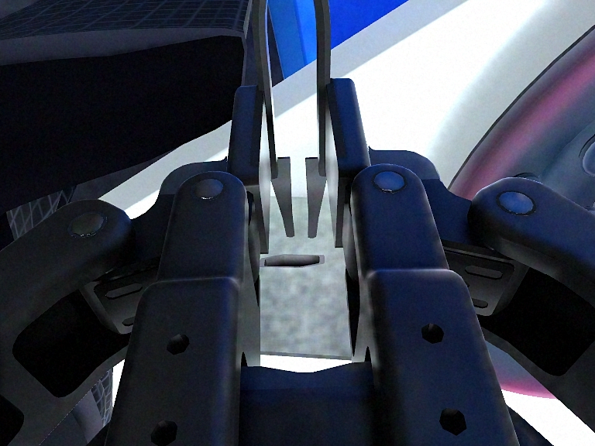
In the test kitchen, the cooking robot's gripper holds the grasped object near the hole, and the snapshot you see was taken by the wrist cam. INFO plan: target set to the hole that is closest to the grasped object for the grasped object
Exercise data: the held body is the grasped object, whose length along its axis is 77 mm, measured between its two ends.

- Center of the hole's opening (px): (292, 260)
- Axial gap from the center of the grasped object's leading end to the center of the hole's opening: 6 mm
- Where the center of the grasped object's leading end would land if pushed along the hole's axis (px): (301, 252)
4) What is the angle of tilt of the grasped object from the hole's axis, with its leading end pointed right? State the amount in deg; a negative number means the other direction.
0
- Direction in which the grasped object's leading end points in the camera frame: [0.04, 0.78, 0.62]
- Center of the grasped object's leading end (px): (301, 237)
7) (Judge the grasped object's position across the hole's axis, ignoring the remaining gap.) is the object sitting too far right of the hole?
yes
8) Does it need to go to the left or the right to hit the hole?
left
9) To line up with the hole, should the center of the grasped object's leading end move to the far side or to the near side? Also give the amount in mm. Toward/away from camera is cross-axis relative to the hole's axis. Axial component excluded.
4 mm to the near side
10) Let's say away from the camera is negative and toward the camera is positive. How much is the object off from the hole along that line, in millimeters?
-4 mm
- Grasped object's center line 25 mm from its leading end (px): (298, 167)
